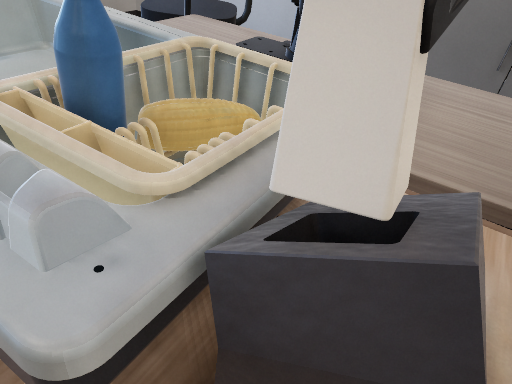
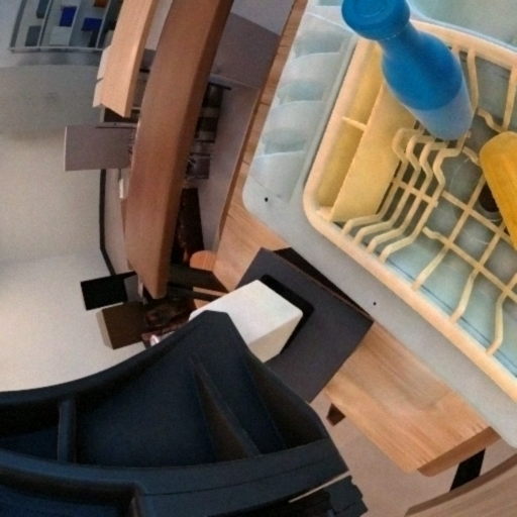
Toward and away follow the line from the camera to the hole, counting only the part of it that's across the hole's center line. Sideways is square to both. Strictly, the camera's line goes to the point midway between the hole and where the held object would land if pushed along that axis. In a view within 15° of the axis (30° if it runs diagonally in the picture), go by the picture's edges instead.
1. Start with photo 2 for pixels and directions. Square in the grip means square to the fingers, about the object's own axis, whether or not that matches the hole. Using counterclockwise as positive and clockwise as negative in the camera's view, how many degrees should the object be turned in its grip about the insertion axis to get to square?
-3°
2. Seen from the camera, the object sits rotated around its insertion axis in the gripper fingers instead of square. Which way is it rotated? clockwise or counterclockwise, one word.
counterclockwise
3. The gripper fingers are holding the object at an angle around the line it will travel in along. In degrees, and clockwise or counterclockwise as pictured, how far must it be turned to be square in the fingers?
3 degrees, clockwise
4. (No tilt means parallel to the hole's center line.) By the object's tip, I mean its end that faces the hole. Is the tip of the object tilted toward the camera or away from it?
toward
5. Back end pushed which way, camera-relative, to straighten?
Toward the camera.
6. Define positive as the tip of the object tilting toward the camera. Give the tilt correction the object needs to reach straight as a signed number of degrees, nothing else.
-20
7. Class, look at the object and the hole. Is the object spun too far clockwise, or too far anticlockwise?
anticlockwise
